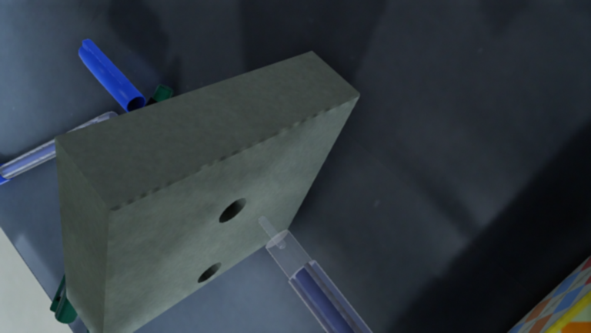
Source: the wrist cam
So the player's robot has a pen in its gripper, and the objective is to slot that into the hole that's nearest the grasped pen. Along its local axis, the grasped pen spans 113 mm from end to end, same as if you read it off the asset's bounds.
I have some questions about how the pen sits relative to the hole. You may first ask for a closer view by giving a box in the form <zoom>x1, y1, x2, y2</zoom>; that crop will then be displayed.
<zoom>160, 103, 390, 333</zoom>
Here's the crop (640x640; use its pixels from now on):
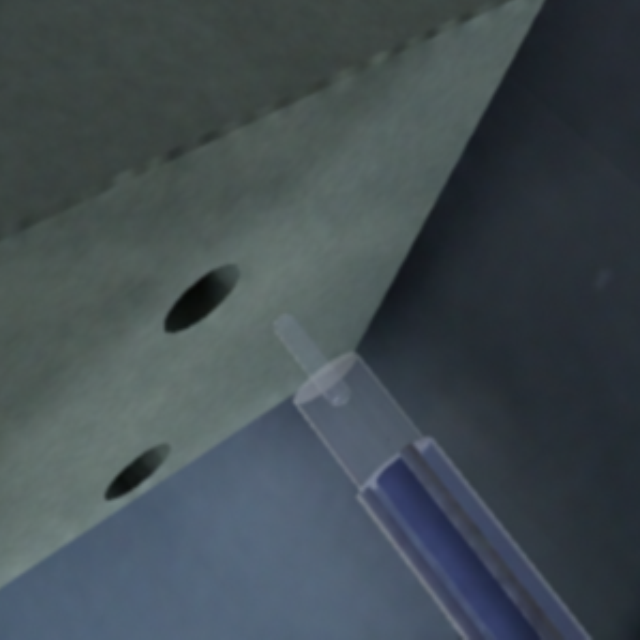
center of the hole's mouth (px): [202, 298]
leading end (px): [279, 317]
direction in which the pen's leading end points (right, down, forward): [-0.61, -0.71, 0.35]
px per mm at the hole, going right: 9.5
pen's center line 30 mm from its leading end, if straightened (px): [491, 553]
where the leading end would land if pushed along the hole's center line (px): [212, 242]
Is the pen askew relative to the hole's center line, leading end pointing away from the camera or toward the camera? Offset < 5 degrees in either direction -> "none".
none
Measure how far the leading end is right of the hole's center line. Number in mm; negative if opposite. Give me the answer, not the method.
+4.5
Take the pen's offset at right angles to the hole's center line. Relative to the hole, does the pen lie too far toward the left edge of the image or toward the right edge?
It lies too far toward the right edge.
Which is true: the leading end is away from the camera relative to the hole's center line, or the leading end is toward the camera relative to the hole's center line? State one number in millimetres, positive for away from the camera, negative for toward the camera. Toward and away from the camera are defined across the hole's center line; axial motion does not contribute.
-10.5
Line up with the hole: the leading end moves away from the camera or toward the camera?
away
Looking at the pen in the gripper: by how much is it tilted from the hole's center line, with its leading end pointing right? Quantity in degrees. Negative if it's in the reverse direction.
+4
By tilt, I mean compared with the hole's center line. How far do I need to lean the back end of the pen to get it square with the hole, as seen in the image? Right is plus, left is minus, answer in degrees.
4°
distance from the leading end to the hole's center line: 11.4 mm
